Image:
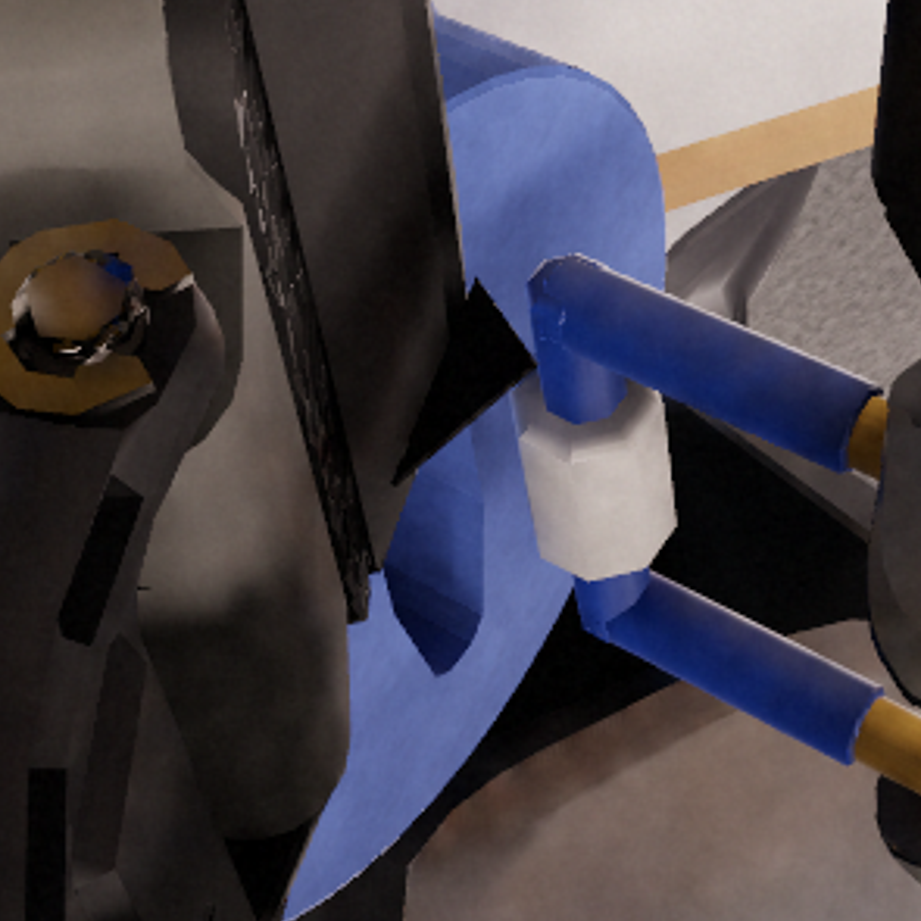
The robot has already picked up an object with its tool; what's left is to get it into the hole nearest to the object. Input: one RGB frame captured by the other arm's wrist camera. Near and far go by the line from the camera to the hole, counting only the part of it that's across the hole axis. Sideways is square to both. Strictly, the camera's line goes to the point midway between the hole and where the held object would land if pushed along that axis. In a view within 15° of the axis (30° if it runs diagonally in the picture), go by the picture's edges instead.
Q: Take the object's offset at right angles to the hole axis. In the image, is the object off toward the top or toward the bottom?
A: Top

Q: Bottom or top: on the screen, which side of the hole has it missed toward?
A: top
